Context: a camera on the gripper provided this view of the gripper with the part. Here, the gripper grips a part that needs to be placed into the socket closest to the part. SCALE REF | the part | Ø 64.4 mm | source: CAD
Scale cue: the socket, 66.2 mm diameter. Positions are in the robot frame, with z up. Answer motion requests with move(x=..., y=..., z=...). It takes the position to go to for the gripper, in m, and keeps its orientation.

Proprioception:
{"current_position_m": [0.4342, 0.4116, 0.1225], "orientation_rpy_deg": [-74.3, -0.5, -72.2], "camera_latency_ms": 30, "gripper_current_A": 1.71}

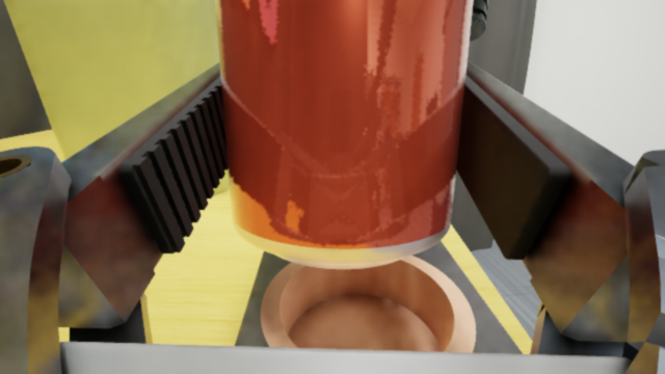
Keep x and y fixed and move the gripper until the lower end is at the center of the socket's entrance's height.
move(x=0.4342, y=0.4116, z=0.0871)
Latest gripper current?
1.71 A
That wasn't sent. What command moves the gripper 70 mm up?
move(x=0.4342, y=0.4116, z=0.1925)
